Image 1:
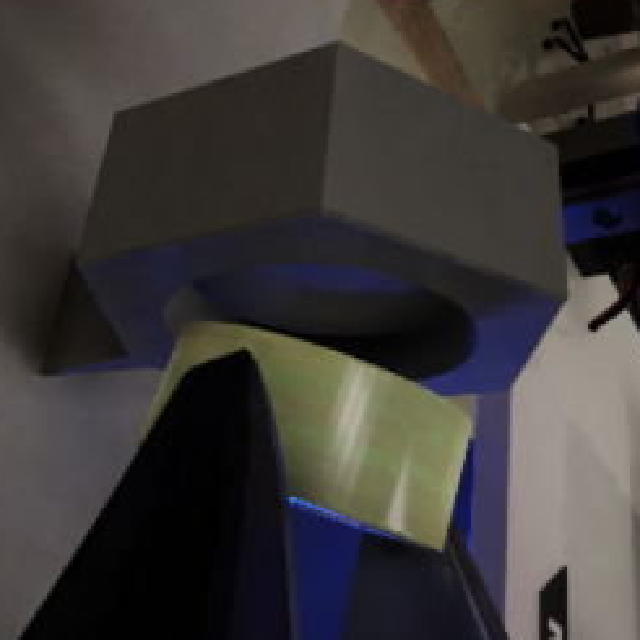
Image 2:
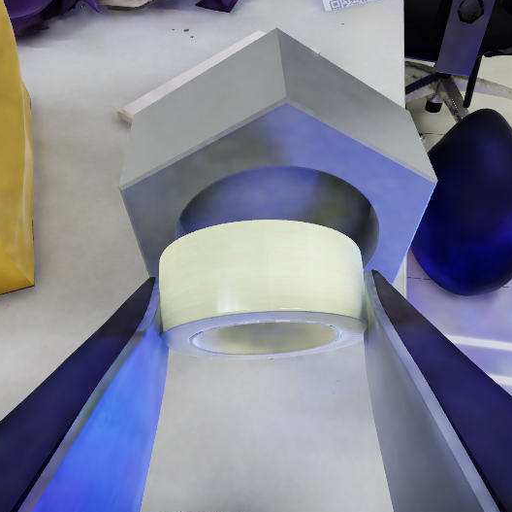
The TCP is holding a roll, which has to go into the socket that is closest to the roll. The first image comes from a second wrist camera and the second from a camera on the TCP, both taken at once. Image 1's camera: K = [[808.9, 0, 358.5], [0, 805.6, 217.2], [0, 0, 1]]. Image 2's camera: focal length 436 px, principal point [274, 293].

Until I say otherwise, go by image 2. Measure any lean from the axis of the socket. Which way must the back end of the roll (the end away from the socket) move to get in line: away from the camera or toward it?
Toward it
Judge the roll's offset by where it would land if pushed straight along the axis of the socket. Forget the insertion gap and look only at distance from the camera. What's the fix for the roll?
Move it away from the camera.
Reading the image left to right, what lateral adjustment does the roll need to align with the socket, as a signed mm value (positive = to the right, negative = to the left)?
+4.4 mm
